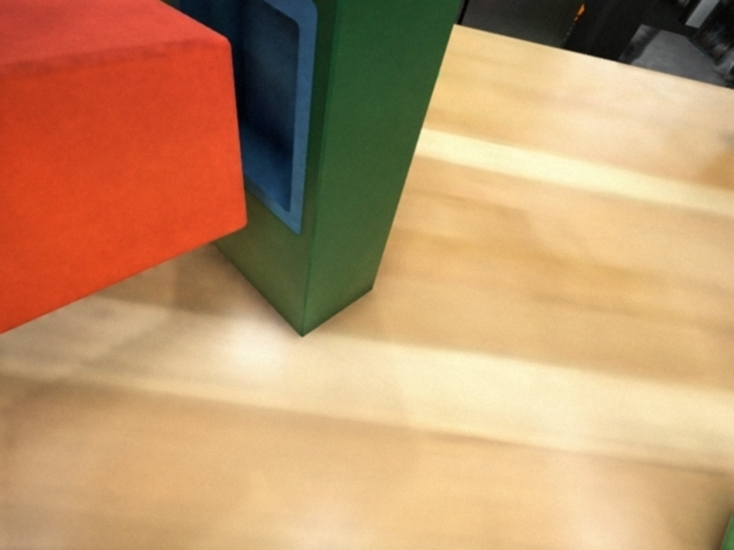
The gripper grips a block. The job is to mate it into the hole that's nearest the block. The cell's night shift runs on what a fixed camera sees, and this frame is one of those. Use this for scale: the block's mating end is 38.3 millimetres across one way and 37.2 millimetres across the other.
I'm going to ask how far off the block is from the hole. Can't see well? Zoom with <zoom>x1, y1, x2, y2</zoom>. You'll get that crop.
<zoom>0, 0, 440, 440</zoom>
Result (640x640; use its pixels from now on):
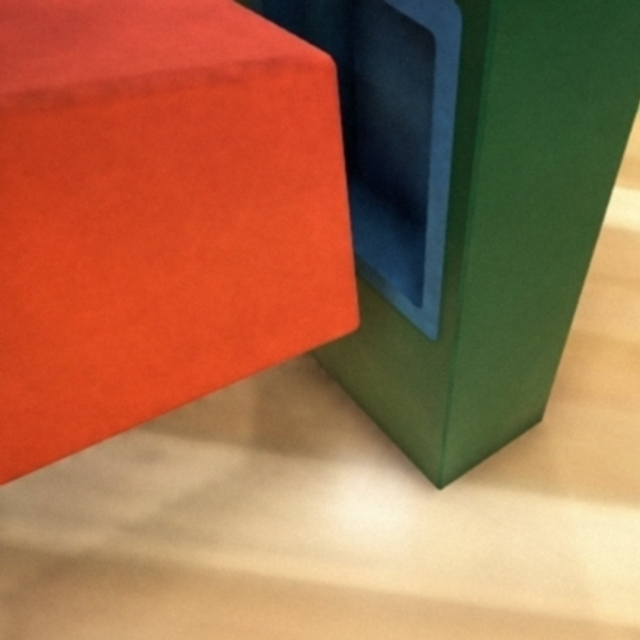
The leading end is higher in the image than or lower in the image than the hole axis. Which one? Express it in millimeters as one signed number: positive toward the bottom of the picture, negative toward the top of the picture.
+1.6
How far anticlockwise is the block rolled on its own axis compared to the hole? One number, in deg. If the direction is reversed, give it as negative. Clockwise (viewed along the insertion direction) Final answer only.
+5
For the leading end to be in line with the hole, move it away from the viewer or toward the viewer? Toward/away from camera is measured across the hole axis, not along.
Toward
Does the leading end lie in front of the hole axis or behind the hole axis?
Behind
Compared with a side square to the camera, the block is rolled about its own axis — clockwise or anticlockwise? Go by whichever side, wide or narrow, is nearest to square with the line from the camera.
Clockwise
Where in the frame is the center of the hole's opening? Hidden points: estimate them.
(343, 132)
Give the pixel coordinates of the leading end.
(280, 160)
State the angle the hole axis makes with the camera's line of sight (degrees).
62
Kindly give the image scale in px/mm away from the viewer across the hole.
3.4
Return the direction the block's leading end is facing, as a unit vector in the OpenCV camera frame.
[0.69, -0.44, 0.57]
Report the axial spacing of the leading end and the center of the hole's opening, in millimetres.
7.7
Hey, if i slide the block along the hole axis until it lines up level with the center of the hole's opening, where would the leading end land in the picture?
(327, 148)
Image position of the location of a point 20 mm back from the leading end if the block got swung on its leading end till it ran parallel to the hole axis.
(132, 197)
